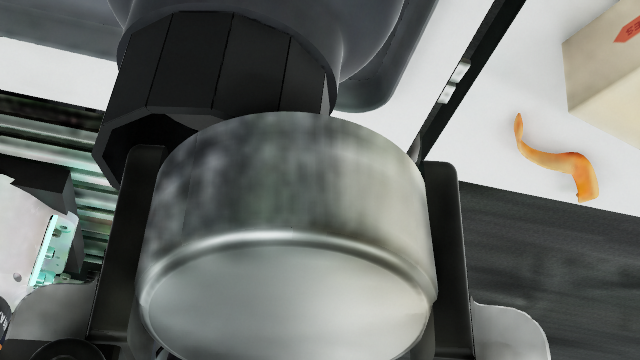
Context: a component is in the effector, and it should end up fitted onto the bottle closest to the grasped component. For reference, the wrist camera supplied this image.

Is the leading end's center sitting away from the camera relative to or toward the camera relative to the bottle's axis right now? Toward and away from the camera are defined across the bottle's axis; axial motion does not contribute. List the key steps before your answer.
Leading end at (290, 207), bottle at (206, 176)
Gap along the axis ≈ 6.0 mm
Pushed straight on, it lands at (295, 179)
Its miss has a component of 12.8 px toward the camera
Scale that way ≈ 2.68 px/mm
Offset = 12.8 / 2.68 = 4.8 mm
So: Toward

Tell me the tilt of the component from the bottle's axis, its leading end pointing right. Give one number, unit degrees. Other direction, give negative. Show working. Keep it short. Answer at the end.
Leading end at (290, 207)
20 mm back along its center line: (287, 301)
If it were straight, that would be at (276, 308)
The difference has a component of 9.2 px right
At about 5.91 px/mm, that's 9.2 / 5.91 = 1.6 mm
Its rear end leans asin(1.6 / 20) = 5° that way, so its leading end points left
So: -5

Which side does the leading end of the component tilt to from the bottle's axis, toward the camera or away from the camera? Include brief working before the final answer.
If it were straight, the component would be seen about 61° from end-on
It's seen about 52° from end-on
Its rear end leans 61 - 52 = 9° toward the camera, so its leading end points away from the camera
So: Away
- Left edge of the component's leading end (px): (153, 190)
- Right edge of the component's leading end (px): (420, 222)
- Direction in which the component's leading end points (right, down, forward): [0.00, -0.76, 0.64]
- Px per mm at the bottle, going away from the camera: 2.6
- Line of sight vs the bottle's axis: 60°
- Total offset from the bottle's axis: 17.5 mm
